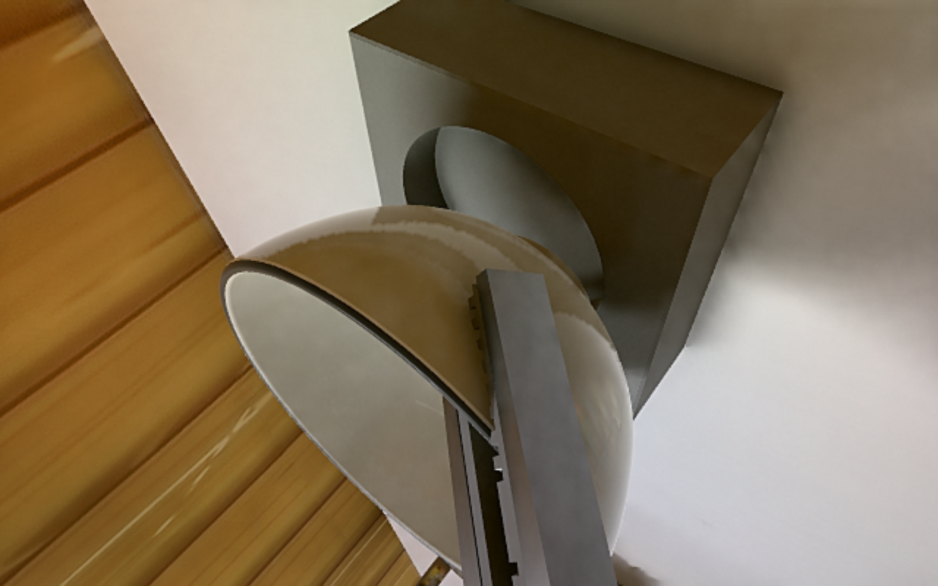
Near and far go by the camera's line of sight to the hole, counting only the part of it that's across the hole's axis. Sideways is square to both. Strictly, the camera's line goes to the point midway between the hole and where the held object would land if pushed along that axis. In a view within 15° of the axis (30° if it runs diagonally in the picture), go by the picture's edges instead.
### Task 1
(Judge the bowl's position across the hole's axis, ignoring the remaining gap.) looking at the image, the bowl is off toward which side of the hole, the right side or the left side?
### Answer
the right side
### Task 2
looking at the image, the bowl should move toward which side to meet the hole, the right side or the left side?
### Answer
the left side
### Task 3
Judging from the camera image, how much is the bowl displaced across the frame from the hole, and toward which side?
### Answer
19.3 mm toward the right
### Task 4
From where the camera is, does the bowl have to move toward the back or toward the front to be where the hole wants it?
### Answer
back
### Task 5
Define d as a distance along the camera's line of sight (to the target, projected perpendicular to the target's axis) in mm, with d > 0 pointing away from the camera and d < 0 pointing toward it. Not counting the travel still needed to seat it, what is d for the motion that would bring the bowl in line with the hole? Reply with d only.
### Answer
12.9
